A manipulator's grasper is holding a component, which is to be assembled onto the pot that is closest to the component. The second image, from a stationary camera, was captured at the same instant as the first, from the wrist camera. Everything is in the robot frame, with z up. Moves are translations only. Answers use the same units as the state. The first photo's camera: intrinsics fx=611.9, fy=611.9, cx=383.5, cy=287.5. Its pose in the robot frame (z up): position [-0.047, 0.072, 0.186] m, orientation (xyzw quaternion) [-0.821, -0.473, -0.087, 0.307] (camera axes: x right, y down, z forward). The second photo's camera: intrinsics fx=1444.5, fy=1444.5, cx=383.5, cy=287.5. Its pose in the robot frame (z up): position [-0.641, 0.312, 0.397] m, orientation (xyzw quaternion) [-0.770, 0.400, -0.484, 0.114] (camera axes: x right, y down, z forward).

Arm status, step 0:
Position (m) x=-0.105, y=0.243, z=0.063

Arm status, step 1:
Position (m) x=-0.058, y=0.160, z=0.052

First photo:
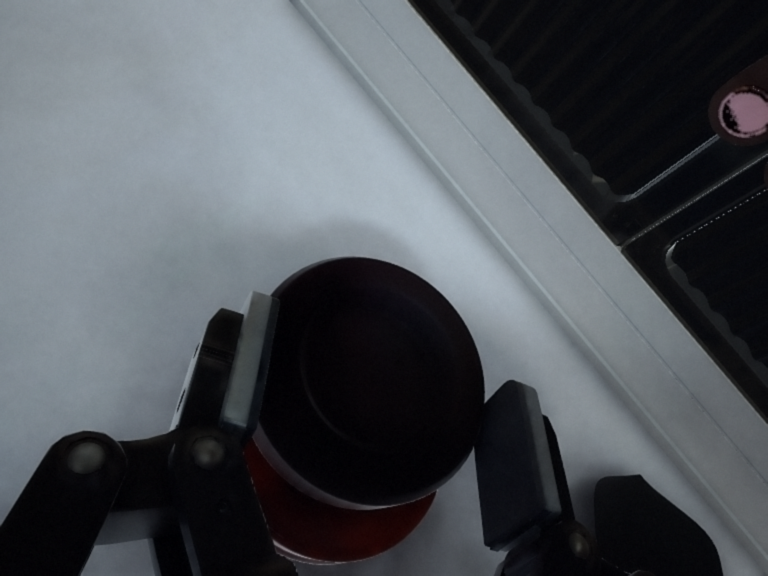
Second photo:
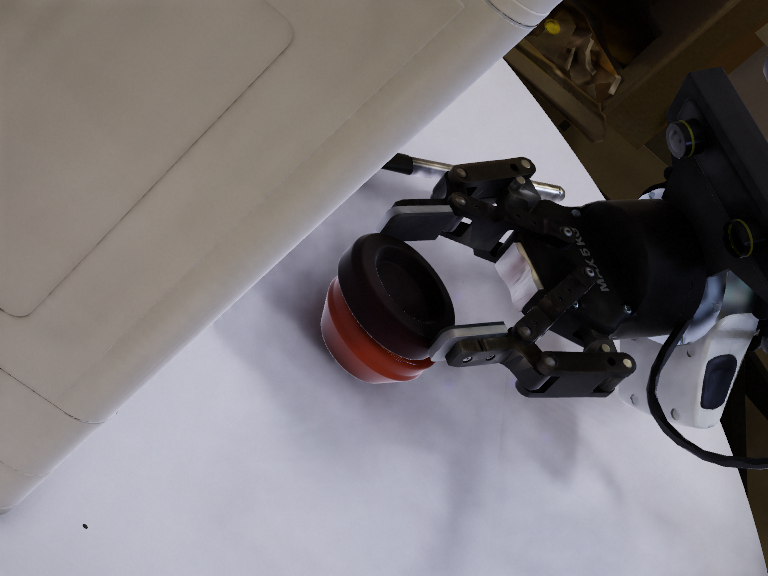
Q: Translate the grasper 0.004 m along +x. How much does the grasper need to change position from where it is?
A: x=0.004, y=0.000, z=0.000
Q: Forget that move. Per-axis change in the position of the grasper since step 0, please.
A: x=0.047, y=-0.083, z=-0.011
